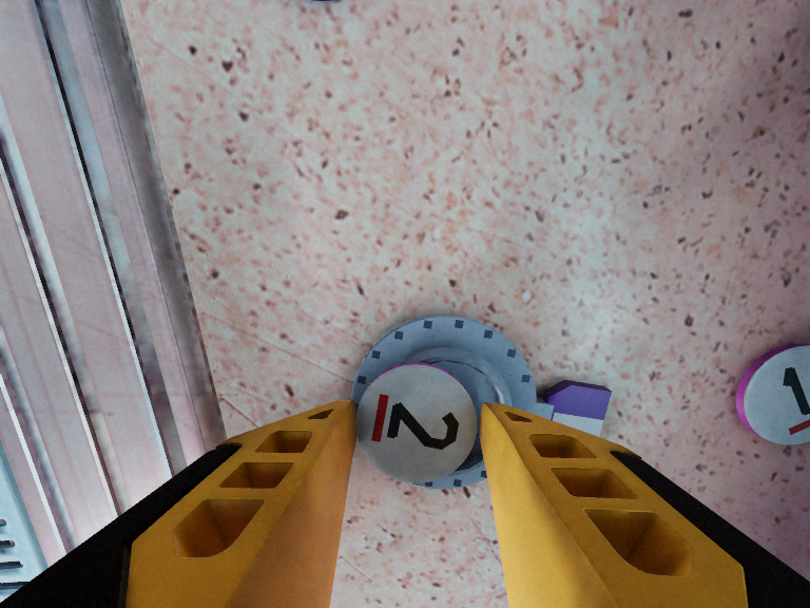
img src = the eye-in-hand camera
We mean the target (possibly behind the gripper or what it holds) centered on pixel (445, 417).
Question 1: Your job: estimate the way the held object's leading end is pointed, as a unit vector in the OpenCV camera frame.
[0.03, -0.05, 1.00]
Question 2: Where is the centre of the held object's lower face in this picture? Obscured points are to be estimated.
(415, 420)
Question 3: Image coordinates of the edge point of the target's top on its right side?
(512, 410)
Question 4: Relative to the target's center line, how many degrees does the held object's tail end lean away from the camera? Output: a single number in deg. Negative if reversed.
-5
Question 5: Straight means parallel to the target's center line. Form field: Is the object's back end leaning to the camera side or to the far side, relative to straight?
The back end leans 5° to the camera side.
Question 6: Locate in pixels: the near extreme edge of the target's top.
(437, 354)
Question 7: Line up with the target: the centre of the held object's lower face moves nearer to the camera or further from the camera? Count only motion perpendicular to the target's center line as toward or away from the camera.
Further
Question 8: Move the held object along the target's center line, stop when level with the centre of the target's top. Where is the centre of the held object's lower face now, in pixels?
(415, 412)
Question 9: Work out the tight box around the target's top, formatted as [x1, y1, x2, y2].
[379, 354, 511, 476]
